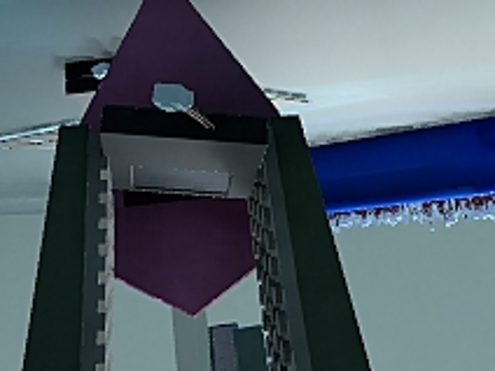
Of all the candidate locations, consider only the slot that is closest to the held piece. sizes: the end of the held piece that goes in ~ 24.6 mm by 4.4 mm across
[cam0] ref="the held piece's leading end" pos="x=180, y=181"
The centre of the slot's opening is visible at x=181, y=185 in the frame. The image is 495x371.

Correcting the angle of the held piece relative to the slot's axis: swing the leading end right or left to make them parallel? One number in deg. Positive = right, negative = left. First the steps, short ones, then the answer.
Leading end at x=180, y=181
30 mm back along its center line: x=184, y=125
If it were straight, that would be at x=163, y=170
The difference has a component of 20.3 px right
At about 6.84 px/mm, that's 20.3 / 6.84 = 3.0 mm
Its rear end leans asin(3.0 / 30) = 6° that way, so its leading end points left
Answer: +6

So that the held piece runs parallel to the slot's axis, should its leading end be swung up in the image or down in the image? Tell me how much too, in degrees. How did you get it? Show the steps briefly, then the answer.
Leading end at x=180, y=181
30 mm back along its center line: x=184, y=125
If it were straight, that would be at x=163, y=170
The difference has a component of 45.5 px up in the image
At about 7.05 px/mm, that's 45.5 / 7.05 = 6.5 mm
Its rear end leans asin(6.5 / 30) = 13° that way, so its leading end points down in the image
Answer: up, 13°

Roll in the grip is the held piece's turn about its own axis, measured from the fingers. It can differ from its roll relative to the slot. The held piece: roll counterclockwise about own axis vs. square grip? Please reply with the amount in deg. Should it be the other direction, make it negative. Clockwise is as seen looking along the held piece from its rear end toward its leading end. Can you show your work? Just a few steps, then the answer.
Across its leading end, its midline runs from x=110, y=176 to x=250, y=186
Square in the fingers, that would run from x=110, y=184 to x=249, y=177
So it's rolled about 7° clockwise
Answer: -7

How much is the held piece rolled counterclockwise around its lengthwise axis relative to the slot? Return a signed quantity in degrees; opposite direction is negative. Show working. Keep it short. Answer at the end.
Across its leading end, its midline runs from x=110, y=176 to x=250, y=186
Matched to the slot, that would run from x=110, y=187 to x=249, y=174
So it's rolled about 10° clockwise
Answer: -10
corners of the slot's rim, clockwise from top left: x=111, y=177, x=249, y=161, x=253, y=192, x=113, y=208

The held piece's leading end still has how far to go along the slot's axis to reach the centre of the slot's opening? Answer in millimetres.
Can't tell exactly when looking along the axis: roughly 0 to 11 mm. A look from the side would settle it.
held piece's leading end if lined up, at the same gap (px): x=178, y=183
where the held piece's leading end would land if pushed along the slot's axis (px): x=183, y=183
